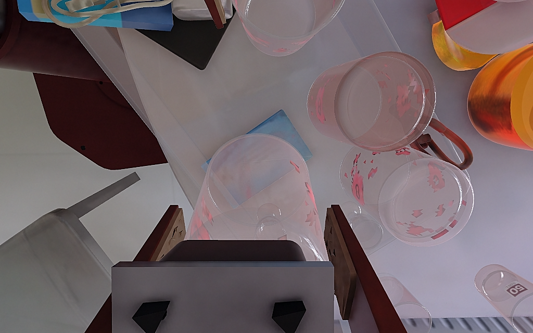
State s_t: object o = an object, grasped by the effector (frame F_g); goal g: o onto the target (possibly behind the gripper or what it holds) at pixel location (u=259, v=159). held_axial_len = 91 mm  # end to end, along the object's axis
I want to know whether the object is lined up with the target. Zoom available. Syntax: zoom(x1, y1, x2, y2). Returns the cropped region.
zoom(120, 10, 350, 240)
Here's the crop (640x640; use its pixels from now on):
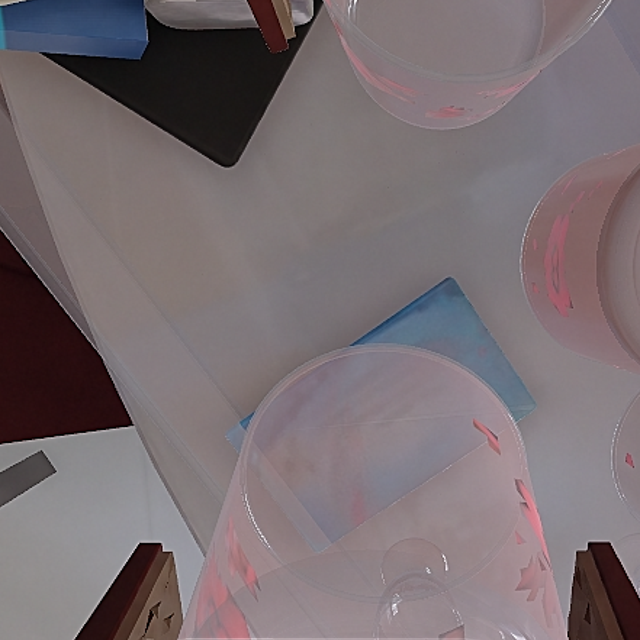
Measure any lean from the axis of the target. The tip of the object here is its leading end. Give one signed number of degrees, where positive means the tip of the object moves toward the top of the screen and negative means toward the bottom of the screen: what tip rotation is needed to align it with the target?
-10
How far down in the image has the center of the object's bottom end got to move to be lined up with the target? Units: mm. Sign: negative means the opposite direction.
-0.4
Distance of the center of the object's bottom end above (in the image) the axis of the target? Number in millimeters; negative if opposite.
-0.4
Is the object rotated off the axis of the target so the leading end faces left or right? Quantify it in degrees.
0°
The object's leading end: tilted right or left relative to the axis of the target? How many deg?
0°
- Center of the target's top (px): [389, 415]
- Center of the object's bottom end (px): [383, 481]
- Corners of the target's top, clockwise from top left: [237, 422], [452, 273], [541, 407], [331, 546]
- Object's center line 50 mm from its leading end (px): [378, 606]
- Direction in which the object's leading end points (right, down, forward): [-0.01, -0.39, 0.92]
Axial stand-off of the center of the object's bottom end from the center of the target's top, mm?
Hard to tell when looking along the axis: probably 55 to 82 mm. A side view would help.
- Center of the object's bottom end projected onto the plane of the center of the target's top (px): [386, 416]
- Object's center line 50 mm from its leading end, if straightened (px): [379, 560]
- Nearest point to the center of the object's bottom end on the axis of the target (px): [387, 479]
